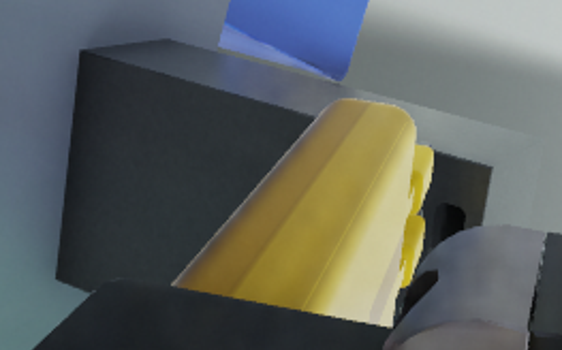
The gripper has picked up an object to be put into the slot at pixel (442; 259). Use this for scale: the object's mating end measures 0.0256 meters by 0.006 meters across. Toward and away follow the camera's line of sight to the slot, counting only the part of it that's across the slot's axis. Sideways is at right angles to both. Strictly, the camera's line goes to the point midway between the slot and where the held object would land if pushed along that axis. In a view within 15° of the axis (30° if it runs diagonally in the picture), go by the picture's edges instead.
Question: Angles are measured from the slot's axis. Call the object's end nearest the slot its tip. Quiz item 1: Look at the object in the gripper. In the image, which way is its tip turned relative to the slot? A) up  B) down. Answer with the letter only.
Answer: A

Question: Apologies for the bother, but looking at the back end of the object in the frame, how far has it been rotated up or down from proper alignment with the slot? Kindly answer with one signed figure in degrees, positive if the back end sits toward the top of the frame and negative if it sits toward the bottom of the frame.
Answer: -14°

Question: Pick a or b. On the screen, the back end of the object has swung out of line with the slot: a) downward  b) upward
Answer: a

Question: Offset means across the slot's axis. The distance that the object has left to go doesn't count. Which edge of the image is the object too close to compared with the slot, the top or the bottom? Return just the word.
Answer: top

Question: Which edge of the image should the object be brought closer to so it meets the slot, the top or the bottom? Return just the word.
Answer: bottom

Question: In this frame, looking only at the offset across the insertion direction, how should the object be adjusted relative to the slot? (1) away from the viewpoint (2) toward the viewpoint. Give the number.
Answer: 1

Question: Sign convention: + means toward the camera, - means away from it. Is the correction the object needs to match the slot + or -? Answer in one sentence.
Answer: The correction is -.

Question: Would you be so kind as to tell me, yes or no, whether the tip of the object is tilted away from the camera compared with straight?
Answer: Yes

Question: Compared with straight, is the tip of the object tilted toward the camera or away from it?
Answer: The tip is tilted 10° away from the camera.

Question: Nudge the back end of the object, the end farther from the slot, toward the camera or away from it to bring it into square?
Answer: Away from it
